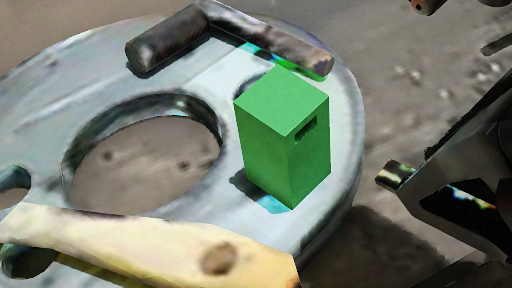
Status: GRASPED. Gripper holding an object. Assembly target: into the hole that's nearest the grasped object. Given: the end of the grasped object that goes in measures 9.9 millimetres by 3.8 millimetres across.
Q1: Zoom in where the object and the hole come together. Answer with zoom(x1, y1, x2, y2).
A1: zoom(260, 60, 450, 250)
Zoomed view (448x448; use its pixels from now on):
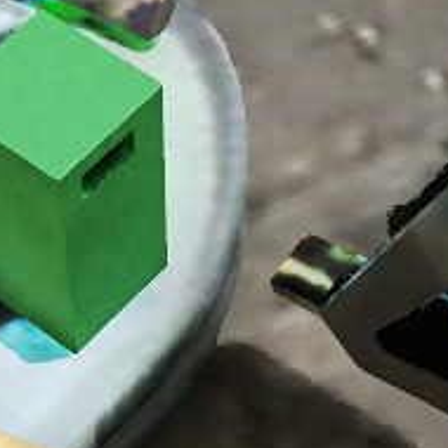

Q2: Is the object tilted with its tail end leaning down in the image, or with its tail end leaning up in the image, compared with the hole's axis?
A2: up

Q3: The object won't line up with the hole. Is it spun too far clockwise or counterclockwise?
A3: It's spun 8° too far counterclockwise.

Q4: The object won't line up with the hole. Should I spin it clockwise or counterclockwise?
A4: Spin it 8° clockwise.

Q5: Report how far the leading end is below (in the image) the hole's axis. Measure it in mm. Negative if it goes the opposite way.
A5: -2.5

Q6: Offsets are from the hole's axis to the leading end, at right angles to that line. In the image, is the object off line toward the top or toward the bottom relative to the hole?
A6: Toward the top

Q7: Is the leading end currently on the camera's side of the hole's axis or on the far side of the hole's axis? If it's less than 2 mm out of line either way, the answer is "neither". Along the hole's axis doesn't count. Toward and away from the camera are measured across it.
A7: far side

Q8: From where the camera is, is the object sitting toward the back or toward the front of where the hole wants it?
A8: back

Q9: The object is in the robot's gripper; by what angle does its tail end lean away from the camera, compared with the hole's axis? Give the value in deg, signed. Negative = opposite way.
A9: -7
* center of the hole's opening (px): [108, 164]
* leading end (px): [290, 262]
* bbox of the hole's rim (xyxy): [81, 128, 134, 201]
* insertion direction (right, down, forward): [-0.73, -0.50, 0.47]
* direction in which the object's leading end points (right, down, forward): [-0.72, -0.37, 0.58]

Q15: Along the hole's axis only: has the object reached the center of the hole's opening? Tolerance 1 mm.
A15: no
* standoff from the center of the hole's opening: 30.6 mm
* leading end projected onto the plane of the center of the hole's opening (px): [128, 158]
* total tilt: 10°
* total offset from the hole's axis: 5.3 mm
